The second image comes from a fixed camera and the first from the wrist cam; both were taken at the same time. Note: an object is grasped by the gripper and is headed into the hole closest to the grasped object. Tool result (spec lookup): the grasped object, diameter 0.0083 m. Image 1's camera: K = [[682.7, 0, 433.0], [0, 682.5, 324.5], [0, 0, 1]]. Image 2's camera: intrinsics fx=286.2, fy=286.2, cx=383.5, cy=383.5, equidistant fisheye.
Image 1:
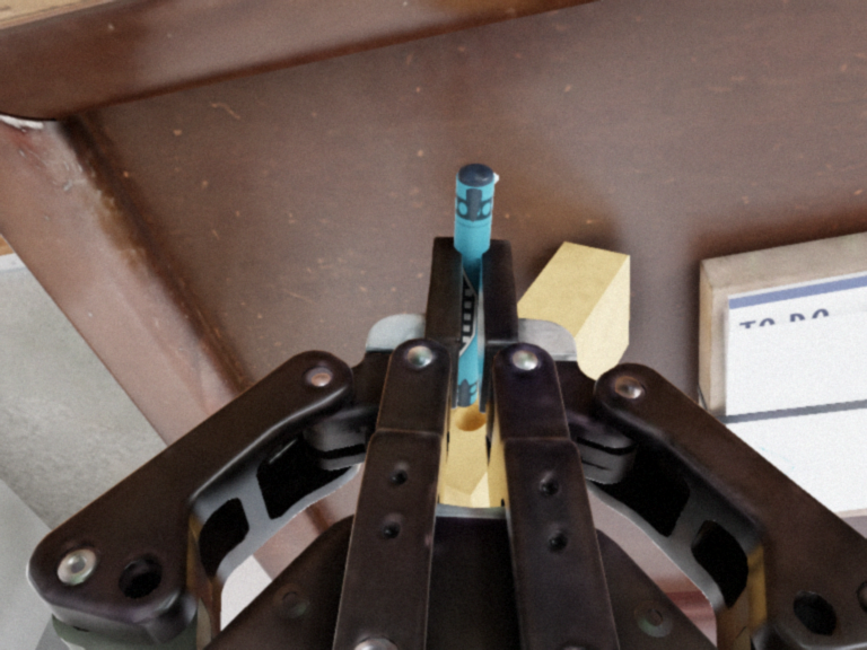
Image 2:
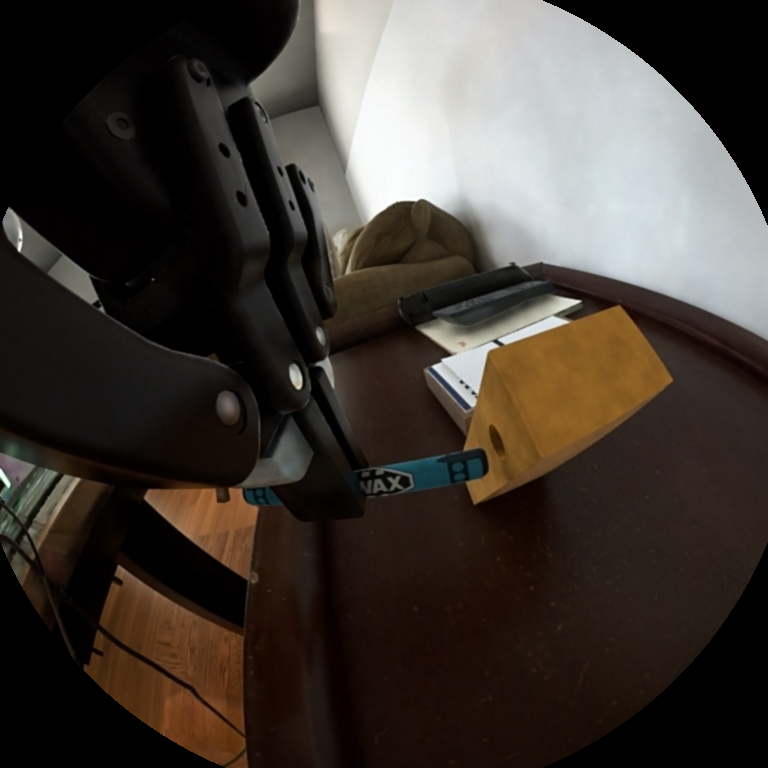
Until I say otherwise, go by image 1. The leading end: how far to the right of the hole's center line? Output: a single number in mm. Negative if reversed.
-1
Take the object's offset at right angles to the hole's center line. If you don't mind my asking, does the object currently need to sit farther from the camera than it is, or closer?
closer
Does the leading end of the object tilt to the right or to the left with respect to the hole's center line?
Left
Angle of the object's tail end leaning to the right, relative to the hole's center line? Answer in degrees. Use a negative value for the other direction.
10
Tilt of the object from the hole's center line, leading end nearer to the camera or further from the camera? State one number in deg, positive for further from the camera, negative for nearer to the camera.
3
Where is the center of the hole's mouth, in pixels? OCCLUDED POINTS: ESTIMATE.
(470,417)
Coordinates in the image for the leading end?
(462,400)
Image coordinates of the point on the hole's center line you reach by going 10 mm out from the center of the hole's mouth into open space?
(465,394)
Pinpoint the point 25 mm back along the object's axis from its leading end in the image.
(466,339)
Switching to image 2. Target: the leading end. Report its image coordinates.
(487,460)
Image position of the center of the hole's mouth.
(496,442)
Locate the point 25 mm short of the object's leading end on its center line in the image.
(396,478)
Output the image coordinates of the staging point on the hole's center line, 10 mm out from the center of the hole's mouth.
(462,455)
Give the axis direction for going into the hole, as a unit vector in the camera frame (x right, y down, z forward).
[0.95, -0.33, -0.02]
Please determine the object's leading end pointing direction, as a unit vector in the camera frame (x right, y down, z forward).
[0.96, -0.22, -0.17]
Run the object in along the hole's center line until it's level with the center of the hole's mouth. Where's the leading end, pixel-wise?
(499,455)
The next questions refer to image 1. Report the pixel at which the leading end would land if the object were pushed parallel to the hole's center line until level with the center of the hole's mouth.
(464,408)
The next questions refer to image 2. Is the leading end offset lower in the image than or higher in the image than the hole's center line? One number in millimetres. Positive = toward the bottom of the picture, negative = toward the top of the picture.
4
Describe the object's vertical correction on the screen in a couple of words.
Move it up
